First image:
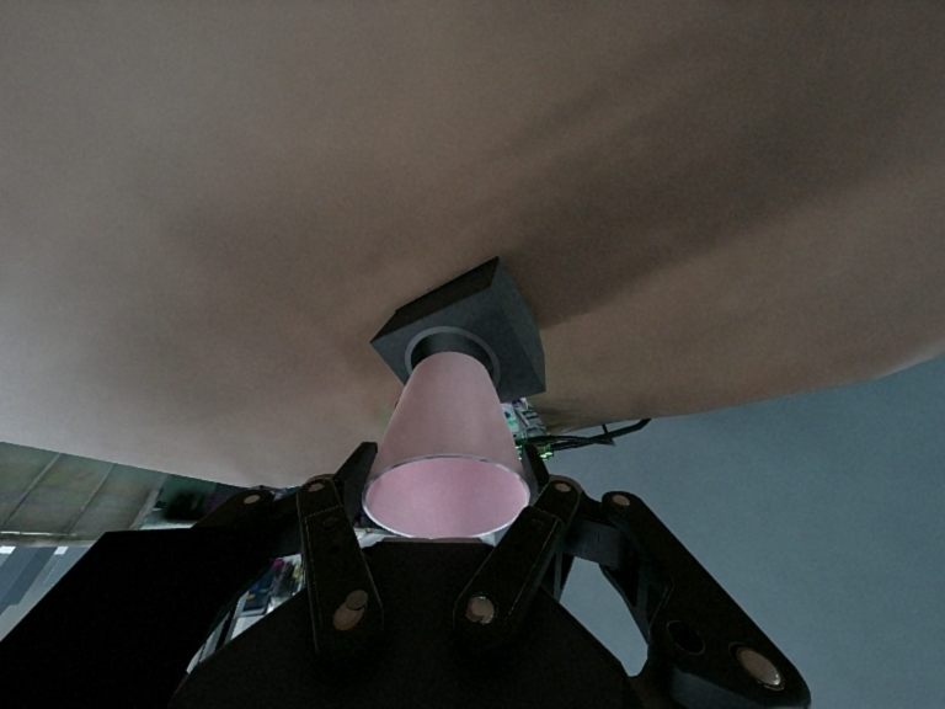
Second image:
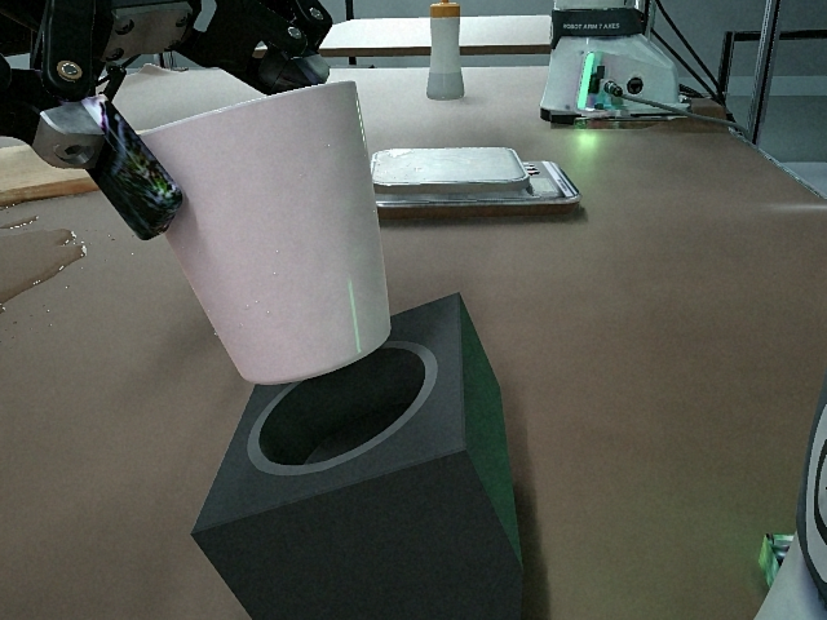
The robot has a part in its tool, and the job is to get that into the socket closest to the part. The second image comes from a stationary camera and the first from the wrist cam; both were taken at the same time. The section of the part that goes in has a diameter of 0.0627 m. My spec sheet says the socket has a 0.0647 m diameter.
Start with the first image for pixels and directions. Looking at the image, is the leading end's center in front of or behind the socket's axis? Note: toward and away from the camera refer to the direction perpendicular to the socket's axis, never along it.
In front
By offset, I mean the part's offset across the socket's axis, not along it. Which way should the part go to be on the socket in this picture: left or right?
left
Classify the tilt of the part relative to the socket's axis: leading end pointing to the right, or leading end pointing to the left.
Left
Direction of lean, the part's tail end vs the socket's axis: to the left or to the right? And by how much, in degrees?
12 deg right
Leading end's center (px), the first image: x=450, y=381
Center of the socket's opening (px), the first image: x=451, y=369
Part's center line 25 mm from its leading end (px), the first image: x=449, y=408
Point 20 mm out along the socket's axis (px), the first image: x=444, y=386
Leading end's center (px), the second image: x=318, y=354
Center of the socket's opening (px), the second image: x=341, y=401
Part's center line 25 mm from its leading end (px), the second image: x=296, y=286
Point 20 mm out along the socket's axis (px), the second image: x=316, y=356
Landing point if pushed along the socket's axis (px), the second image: x=340, y=394
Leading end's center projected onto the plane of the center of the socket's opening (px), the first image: x=456, y=366
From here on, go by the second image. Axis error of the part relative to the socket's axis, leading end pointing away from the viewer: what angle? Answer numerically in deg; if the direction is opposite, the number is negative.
-7
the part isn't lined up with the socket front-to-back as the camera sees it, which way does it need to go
forward, toward the camera
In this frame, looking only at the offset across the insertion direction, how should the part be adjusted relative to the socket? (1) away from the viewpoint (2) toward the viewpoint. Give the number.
2
